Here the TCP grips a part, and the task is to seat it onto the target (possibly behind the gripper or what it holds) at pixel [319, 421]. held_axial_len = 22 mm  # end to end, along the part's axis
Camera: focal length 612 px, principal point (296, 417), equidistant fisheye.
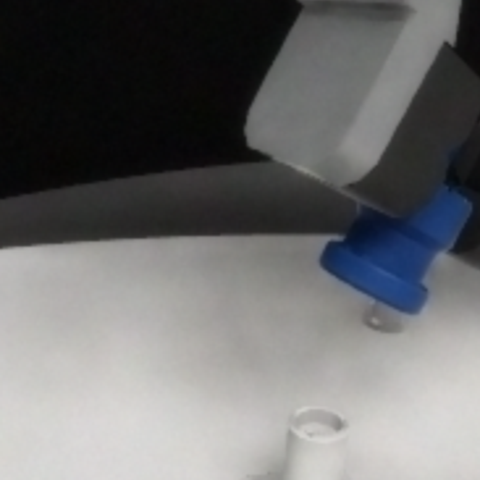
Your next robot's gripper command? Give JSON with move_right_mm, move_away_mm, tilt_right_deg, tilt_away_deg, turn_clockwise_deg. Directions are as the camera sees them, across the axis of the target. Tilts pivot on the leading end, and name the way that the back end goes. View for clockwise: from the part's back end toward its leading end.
{"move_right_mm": -3.7, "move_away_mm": -2.9, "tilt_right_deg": -20, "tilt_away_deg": -14, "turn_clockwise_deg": 0}
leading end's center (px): (367, 289)
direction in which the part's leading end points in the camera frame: [-0.45, 0.84, 0.32]
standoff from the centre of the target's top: 18 mm
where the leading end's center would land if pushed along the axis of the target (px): (348, 414)
